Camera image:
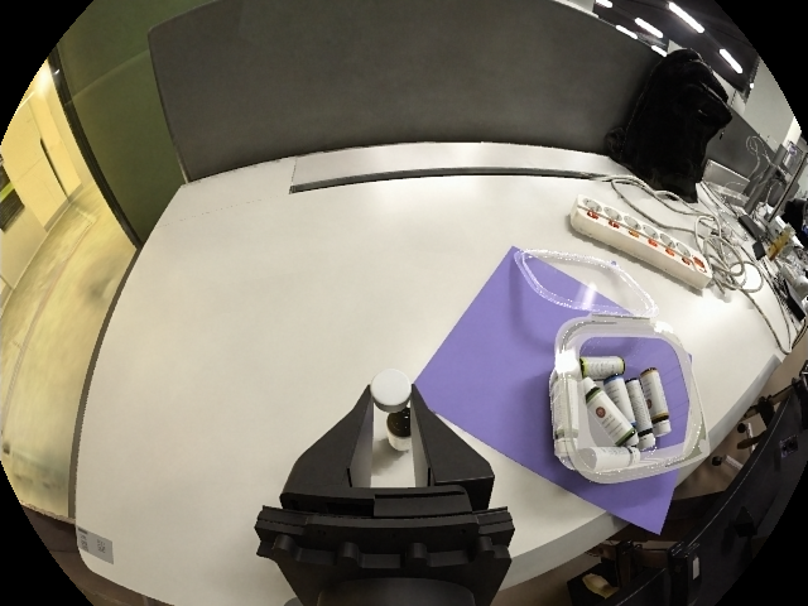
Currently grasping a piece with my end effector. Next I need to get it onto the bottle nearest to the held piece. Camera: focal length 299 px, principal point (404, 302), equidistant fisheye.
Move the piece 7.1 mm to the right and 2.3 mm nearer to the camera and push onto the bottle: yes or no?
Yes. It's already straight, so go ahead.

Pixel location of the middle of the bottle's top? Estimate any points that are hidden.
(403, 418)

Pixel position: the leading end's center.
(391, 395)

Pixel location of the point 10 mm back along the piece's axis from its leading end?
(390, 388)

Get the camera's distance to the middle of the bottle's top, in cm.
20.6 cm

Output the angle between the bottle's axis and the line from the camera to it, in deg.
15

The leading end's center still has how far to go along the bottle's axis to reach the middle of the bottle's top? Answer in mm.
Can't tell exactly at this size: about 23 to 45 mm. A closer look would settle it.

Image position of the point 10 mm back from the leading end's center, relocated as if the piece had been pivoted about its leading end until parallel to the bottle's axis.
(390, 388)

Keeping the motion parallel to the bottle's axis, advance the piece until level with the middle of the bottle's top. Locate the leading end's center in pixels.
(392, 415)

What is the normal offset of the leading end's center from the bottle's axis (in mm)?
7.4

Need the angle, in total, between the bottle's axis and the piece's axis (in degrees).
0
